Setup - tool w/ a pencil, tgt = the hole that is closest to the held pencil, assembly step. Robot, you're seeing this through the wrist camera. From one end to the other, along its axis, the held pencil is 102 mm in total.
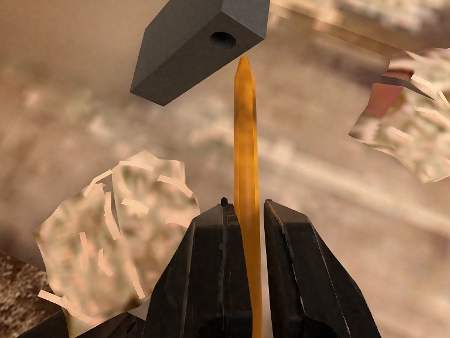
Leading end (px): [243, 57]
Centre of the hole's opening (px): [222, 40]
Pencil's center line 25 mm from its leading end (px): [244, 118]
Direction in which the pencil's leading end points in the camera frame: [0.01, -0.94, 0.34]
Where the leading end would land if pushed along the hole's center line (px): [245, 45]

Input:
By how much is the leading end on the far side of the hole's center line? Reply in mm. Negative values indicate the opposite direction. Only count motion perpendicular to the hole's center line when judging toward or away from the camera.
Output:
0

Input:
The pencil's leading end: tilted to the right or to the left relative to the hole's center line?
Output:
Left

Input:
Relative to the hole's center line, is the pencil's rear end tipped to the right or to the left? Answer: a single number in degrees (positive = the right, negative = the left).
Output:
7

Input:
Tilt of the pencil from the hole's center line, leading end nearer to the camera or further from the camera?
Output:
Further

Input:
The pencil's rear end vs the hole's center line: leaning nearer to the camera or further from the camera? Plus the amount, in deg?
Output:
Nearer, 4 deg
